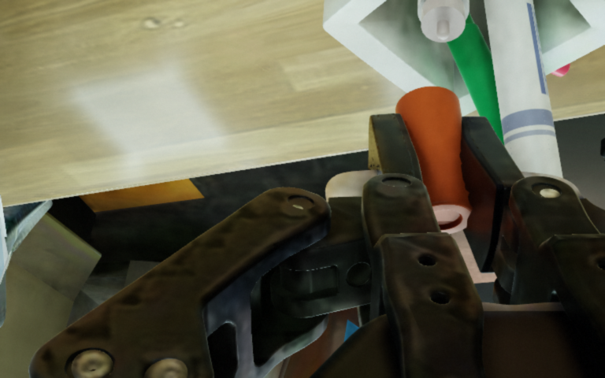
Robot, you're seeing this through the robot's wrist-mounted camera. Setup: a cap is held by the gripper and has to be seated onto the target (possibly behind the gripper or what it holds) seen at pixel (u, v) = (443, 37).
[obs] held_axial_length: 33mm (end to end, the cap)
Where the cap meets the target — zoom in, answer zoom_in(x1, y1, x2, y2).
zoom_in(330, 0, 550, 220)
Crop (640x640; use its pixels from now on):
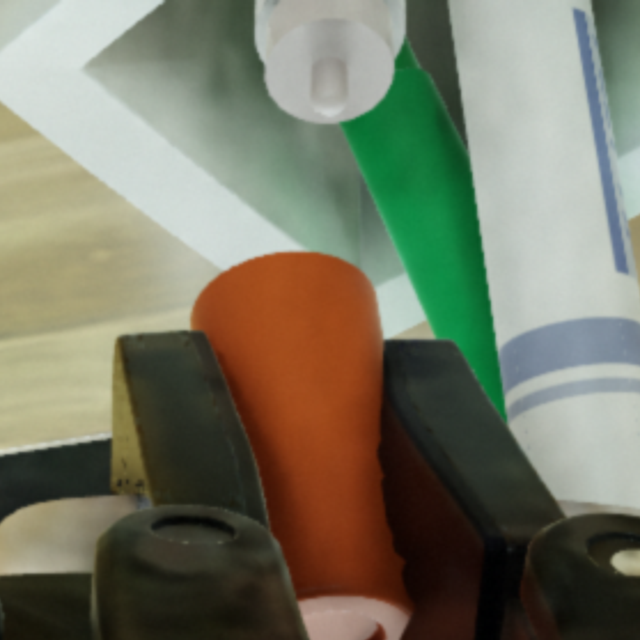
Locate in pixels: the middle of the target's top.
[329, 109]
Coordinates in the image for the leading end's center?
[282, 311]
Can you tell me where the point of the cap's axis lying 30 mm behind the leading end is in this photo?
[323, 609]
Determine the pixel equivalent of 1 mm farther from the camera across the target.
7.8
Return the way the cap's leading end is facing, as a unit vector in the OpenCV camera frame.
[0.00, -0.84, 0.55]
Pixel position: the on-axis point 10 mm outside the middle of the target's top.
[333, 188]
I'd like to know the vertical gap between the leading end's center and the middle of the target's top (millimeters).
26 mm
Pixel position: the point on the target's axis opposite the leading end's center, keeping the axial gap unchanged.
[340, 322]
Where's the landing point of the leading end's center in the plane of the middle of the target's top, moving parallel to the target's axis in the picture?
[276, 97]
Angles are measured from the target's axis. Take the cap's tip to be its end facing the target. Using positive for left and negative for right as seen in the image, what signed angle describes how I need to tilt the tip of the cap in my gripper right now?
-5°
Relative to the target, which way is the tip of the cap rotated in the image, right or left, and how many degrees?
Left, 5 degrees
